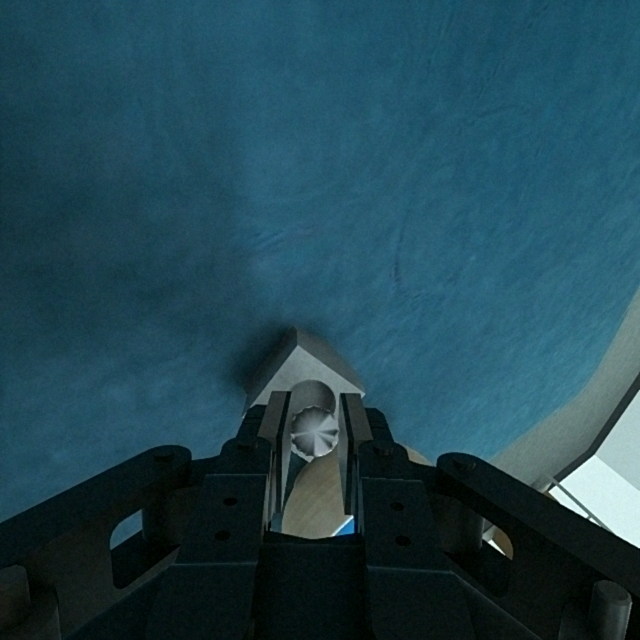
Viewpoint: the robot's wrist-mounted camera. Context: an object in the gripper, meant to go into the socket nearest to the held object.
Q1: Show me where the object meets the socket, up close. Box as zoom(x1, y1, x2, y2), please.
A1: zoom(160, 330, 380, 550)
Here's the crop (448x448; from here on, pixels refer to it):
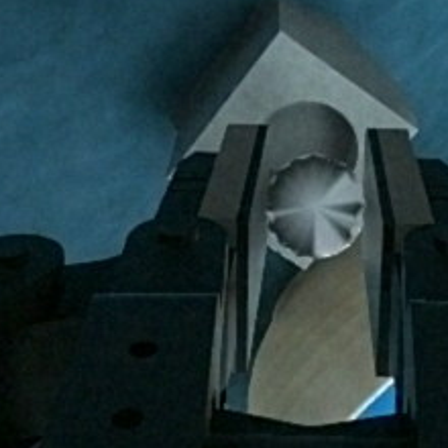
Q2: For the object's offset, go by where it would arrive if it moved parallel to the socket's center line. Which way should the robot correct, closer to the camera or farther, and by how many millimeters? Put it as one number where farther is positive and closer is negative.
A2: +4.6 mm
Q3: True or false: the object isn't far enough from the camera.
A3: True
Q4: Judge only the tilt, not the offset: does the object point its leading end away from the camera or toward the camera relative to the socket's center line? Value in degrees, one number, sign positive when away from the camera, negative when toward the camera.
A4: 24.7
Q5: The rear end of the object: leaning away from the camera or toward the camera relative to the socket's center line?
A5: toward
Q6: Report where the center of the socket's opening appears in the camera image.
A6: [305, 151]
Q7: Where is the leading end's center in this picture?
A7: [315, 205]
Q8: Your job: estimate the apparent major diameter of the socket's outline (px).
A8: 106
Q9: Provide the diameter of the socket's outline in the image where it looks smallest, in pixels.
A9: 99
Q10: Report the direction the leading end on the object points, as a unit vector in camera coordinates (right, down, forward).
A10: [0.00, 0.22, 0.97]
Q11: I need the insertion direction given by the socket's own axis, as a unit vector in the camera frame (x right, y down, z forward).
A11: [-0.05, -0.20, 0.98]
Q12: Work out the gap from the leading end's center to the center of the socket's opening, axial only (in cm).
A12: 3.60
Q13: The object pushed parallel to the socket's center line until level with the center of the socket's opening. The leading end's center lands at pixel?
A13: [308, 130]
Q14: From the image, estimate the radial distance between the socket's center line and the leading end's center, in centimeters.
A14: 0.47
